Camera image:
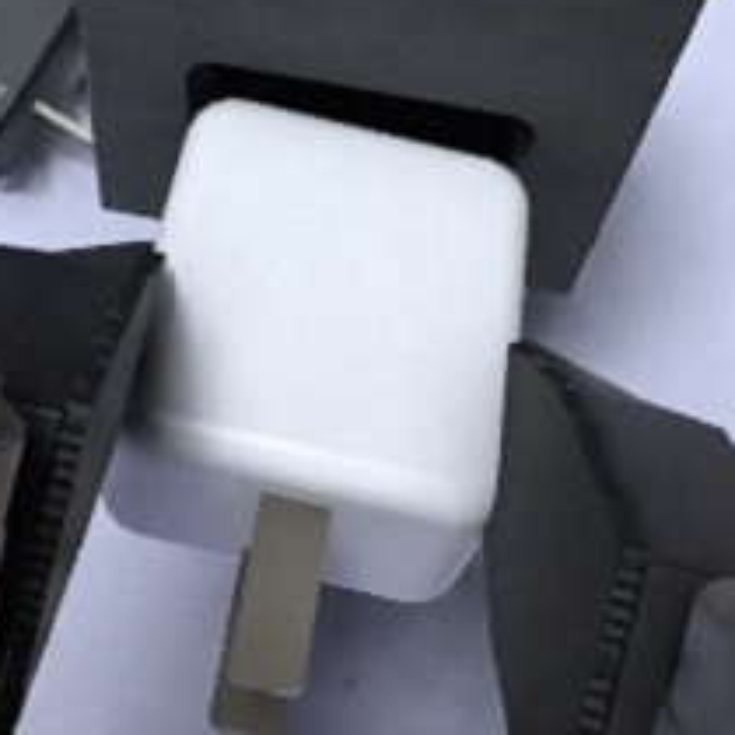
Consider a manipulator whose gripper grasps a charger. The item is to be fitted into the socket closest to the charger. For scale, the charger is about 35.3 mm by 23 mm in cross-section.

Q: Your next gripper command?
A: Swing the charger's tail end 6 deg to the far side, pivoting on its leading end. Twist it 5 deg counterclockwise, as seen from its tail end. Then slide it straight in.
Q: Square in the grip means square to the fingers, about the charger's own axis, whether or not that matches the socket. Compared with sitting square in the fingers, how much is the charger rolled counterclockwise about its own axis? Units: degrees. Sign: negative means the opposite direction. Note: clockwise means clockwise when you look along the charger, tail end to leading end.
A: 0
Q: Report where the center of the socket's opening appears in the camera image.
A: (353, 149)
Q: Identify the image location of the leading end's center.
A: (350, 178)
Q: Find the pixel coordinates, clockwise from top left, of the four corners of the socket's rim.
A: (186, 57), (542, 120), (503, 232), (188, 174)
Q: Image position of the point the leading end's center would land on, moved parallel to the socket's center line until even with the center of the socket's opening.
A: (355, 150)
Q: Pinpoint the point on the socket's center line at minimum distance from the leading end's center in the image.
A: (348, 177)
